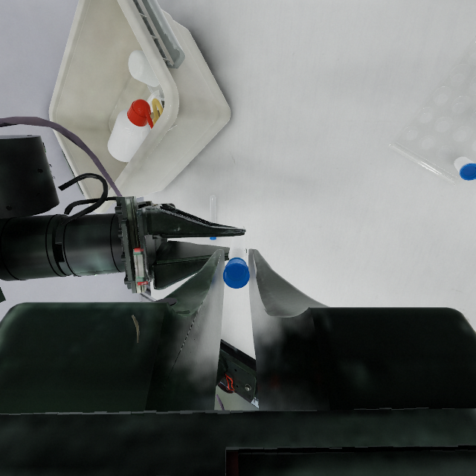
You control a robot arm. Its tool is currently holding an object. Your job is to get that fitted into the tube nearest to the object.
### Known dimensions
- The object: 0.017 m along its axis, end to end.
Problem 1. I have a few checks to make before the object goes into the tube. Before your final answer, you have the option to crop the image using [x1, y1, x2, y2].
[190, 220, 290, 320]
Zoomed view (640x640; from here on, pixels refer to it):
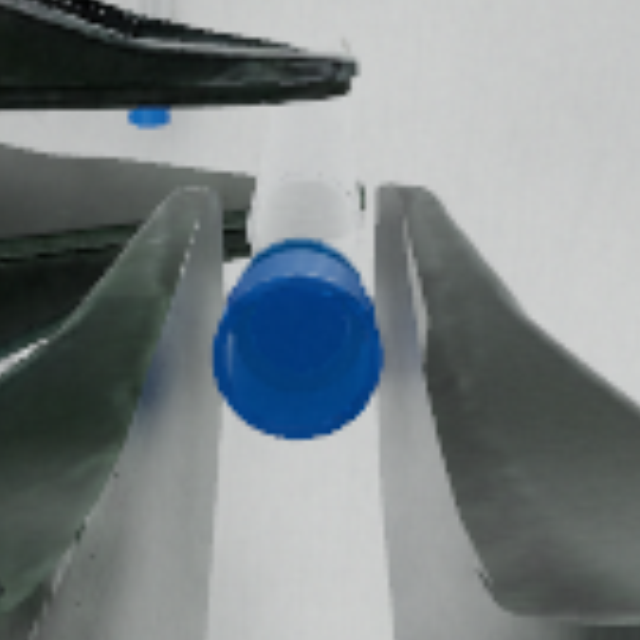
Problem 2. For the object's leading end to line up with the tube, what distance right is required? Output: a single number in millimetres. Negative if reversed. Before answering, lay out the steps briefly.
Leading end at [300, 296], tube at [305, 229]
Gap along the axis ≈ 33.3 mm
Pushed straight in, it lands at [305, 206]
Its miss has a component of 0.8 px right
Scale that way ≈ 9.47 px/mm
Offset = 0.8 / 9.47 = 0.1 mm
=> -0.1
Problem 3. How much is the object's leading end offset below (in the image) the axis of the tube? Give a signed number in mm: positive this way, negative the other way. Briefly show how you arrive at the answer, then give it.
Leading end at [300, 296], tube at [305, 229]
Gap along the axis ≈ 33.3 mm
Pushed straight in, it lands at [305, 206]
Its miss has a component of 22.5 px up in the image
Scale that way ≈ 9.29 px/mm
Offset = 22.5 / 9.29 = 2.4 mm
=> -2.4
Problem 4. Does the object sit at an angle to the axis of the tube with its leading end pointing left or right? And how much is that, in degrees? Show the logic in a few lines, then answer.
Leading end at [300, 296]
10 mm back along its center line: [298, 331]
If it were straight, that would be at [298, 331]
The difference has a component of 0.1 px left
At about 12.6 px/mm, that's 0.1 / 12.6 = 0.0 mm
Its tail end leans asin(0.0 / 10) = 0° that way
=> 0°
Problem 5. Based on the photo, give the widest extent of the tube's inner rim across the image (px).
108
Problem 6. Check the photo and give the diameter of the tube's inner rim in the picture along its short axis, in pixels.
104
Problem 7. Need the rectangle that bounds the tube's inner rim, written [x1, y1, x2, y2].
[251, 176, 358, 281]
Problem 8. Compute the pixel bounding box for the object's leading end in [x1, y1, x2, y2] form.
[236, 233, 365, 358]
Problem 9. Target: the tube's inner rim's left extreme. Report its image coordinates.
[251, 228]
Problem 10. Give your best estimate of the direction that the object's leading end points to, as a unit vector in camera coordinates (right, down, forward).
[0.01, -0.17, 0.98]
